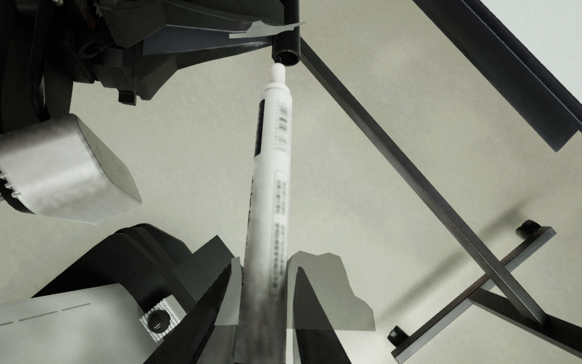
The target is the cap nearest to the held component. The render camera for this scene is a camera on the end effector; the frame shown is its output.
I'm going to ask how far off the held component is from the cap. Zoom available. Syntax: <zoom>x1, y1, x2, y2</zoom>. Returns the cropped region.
<zoom>220, 20, 320, 120</zoom>
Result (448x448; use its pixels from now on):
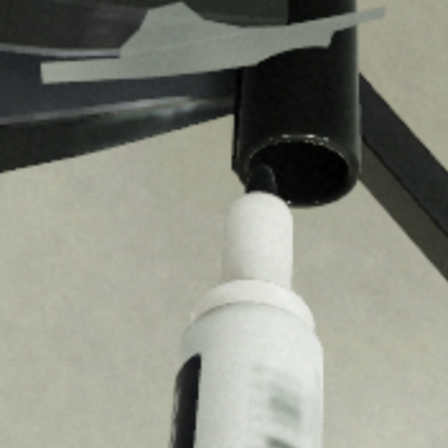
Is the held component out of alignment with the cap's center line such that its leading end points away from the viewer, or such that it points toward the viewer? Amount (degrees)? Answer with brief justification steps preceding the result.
If it were straight, the held component would be seen about 57° from end-on
It's seen about 41° from end-on
Its rear end leans 57 - 41 = 16° toward the viewer, so its leading end points away from the viewer
=> Away, 16°
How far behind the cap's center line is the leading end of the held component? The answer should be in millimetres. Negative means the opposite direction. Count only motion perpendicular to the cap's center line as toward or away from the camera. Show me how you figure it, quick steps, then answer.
Leading end at (262, 168), cap at (298, 174)
Gap along the axis ≈ 2.3 mm
Pushed straight in, it lands at (262, 149)
Its miss has a component of 23.2 px toward the viewer
Scale that way ≈ 5.29 px/mm
Offset = 23.2 / 5.29 = 4.4 mm
=> -4.4
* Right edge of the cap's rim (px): (349, 176)
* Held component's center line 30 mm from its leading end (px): (249, 378)
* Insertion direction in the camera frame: [0.02, -0.98, 0.19]
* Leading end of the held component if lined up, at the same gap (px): (297, 192)
